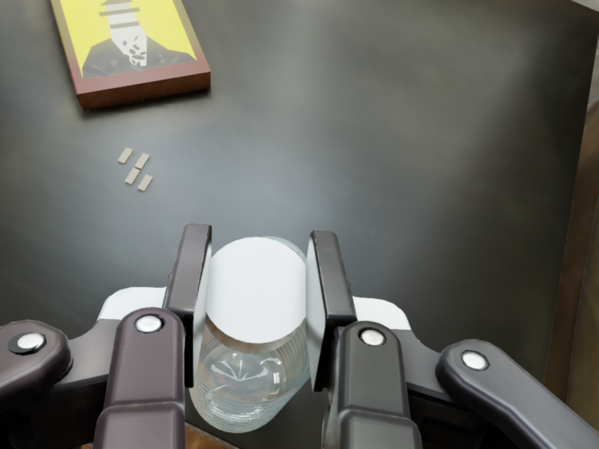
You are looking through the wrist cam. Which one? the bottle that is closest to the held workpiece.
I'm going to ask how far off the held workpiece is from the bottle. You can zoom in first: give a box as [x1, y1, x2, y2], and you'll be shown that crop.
[80, 179, 350, 449]
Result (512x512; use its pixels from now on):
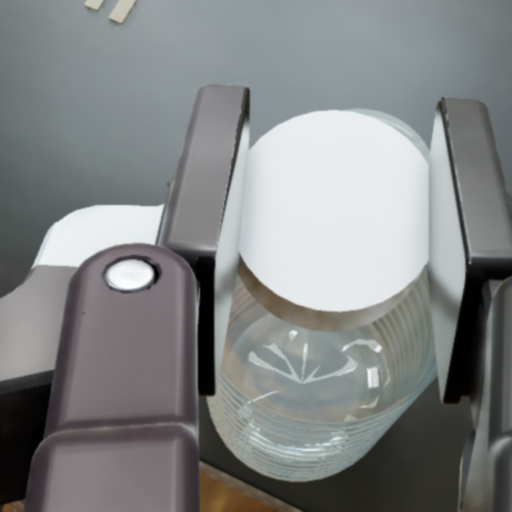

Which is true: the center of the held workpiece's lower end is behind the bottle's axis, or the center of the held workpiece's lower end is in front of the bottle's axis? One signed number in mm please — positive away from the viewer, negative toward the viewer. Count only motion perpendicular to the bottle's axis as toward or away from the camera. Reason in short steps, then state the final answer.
Leading end at (330, 232), bottle at (362, 177)
Gap along the axis ≈ 7.8 mm
Pushed straight on, it lands at (326, 248)
Its miss has a component of 78.4 px toward the viewer
Scale that way ≈ 5.88 px/mm
Offset = 78.4 / 5.88 = 13.3 mm
=> -13.3

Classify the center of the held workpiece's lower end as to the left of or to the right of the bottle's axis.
left
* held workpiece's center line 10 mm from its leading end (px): (335, 210)
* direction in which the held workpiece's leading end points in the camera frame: [-0.15, 0.45, 0.88]
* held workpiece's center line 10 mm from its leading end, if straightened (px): (335, 210)
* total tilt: 1°
